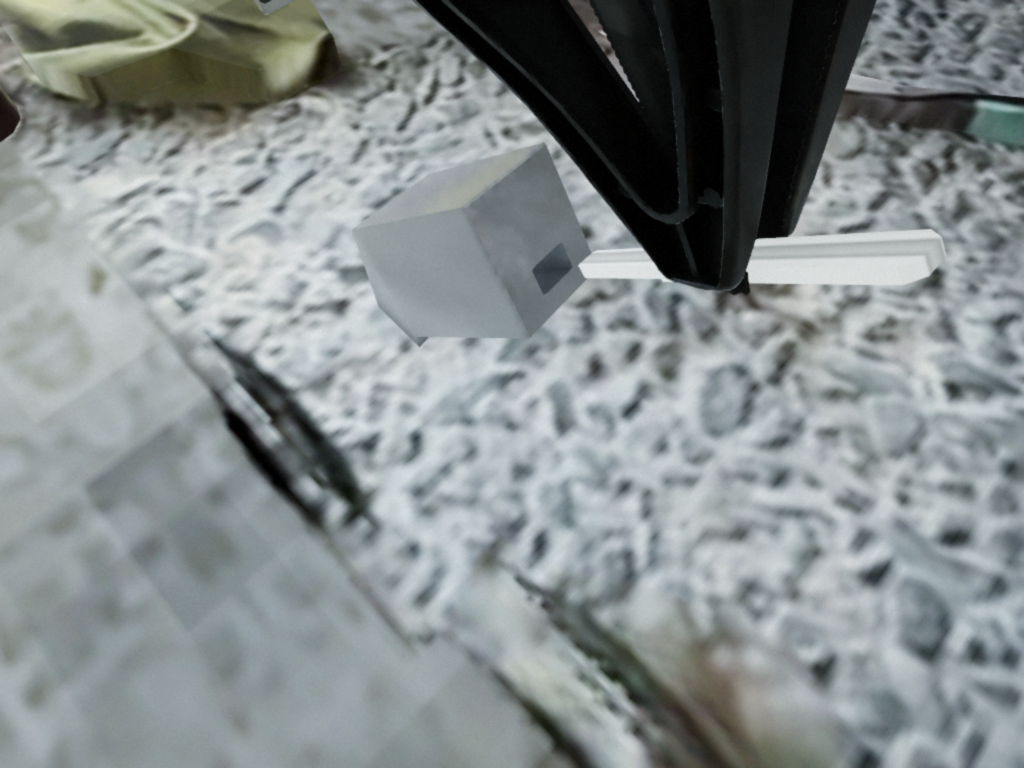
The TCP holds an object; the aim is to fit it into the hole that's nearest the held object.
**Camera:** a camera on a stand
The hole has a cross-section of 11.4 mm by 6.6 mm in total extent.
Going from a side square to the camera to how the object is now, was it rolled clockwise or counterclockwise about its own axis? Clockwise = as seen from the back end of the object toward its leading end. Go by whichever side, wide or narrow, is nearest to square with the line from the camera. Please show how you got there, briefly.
Across its leading end, its midline runs from (585, 258) to (592, 270)
Square to the camera, that would run from (588, 257) to (588, 271)
So it's rolled about 34° counterclockwise
So: counterclockwise
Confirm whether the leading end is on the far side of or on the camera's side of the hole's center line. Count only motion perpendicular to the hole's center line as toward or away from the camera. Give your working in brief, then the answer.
Leading end at (588, 264), hole at (552, 268)
Gap along the axis ≈ 12.4 mm
Pushed straight in, it lands at (543, 268)
Its miss has a component of 8.9 px towards the camera
Scale that way ≈ 3.19 px/mm
Offset = 8.9 / 3.19 = 2.8 mm
So: camera's side
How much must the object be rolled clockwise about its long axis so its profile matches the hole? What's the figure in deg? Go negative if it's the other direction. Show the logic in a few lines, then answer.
Across its leading end, its midline runs from (585, 258) to (592, 270)
Matched to the hole, that would run from (585, 258) to (591, 270)
So it's rolled about 2° counterclockwise
So: 2
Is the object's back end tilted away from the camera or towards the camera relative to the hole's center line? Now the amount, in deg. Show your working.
If it were straight, the object would be seen about 50° from end-on
It's seen about 36° from end-on
Its back end leans 50 - 36 = 14° towards the camera, so its leading end points away from the camera
So: towards, 14°
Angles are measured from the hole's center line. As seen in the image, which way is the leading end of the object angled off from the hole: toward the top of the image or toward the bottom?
top
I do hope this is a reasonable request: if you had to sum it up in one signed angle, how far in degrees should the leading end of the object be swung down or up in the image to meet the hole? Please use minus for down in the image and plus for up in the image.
-2°
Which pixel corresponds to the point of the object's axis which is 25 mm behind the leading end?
(678, 262)
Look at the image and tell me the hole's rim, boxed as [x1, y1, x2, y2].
[531, 241, 572, 296]
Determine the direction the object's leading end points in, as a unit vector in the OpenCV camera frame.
[-0.50, -0.14, 0.85]
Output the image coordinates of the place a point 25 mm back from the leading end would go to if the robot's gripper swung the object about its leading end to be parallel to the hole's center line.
(701, 254)
